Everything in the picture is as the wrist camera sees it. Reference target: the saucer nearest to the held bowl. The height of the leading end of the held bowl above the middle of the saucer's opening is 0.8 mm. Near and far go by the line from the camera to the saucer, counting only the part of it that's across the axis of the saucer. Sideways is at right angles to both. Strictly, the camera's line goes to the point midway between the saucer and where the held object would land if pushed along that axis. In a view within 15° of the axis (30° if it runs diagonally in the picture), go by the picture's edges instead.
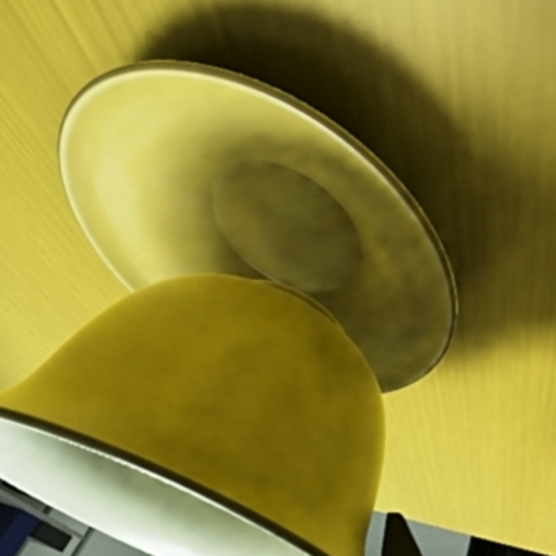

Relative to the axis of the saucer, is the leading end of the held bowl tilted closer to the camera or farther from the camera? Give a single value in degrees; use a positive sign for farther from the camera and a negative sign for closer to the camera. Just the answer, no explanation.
-1

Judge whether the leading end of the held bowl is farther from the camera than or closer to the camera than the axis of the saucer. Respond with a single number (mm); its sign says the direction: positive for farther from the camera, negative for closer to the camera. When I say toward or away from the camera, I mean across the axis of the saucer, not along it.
9.9

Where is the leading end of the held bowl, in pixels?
[287, 326]

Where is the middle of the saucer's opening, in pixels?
[256, 279]

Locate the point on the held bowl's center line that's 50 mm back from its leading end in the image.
[186, 508]

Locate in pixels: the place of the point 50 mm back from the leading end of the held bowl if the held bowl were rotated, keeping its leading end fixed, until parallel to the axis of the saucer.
[186, 507]

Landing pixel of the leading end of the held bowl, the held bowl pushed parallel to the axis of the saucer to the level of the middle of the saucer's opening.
[289, 324]
